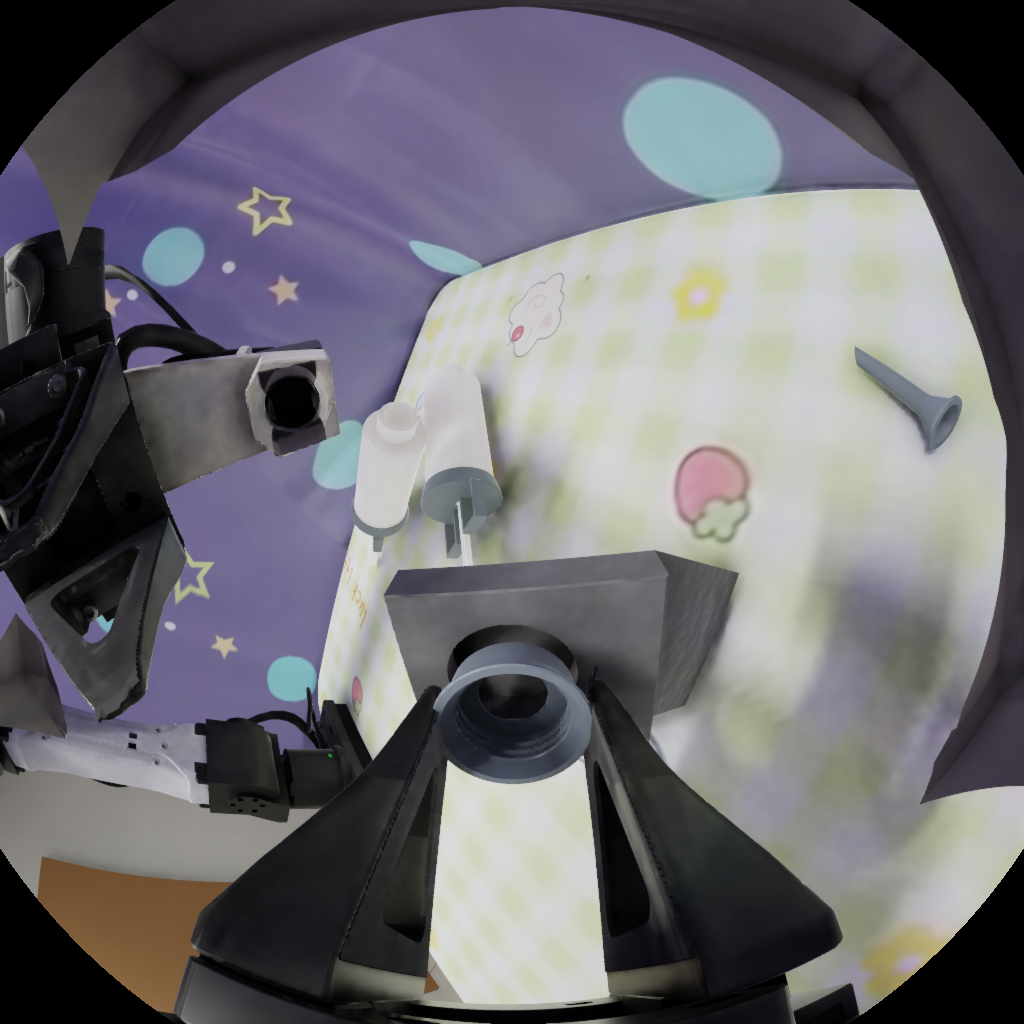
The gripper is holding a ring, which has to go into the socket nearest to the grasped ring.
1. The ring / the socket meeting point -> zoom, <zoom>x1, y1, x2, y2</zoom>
<zoom>400, 550, 670, 820</zoom>
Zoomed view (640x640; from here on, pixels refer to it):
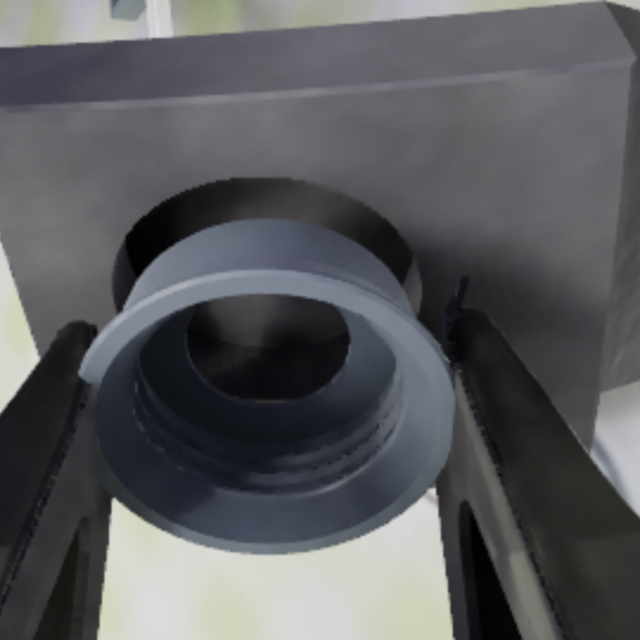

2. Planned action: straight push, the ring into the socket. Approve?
Not yet. Swing the ring's rear end 9.8 deg further from the camera, pivoting on its leading end. Then guide it straight in.

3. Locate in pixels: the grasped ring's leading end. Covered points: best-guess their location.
x=268, y=339

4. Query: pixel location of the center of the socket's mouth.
x=265, y=299

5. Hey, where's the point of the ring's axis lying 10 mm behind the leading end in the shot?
x=266, y=397

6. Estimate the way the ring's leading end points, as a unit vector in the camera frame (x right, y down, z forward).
[0.02, -0.19, 0.98]

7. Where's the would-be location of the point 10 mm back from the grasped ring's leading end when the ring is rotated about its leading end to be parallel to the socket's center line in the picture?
x=264, y=409

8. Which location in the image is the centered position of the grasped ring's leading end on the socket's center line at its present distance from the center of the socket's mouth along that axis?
x=263, y=339

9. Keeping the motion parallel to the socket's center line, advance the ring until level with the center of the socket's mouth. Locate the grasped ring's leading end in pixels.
x=270, y=300
